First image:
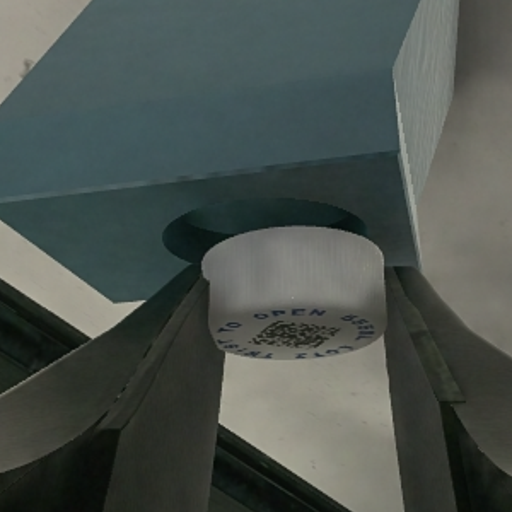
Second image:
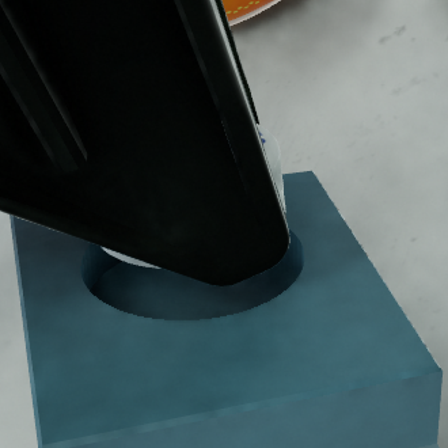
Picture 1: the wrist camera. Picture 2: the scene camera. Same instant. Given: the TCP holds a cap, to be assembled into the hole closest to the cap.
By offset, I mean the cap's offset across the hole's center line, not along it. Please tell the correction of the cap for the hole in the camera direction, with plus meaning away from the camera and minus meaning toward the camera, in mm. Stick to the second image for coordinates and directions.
-4 mm
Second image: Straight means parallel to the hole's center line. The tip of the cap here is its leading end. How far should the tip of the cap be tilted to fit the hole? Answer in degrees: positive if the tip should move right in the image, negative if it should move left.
-3°
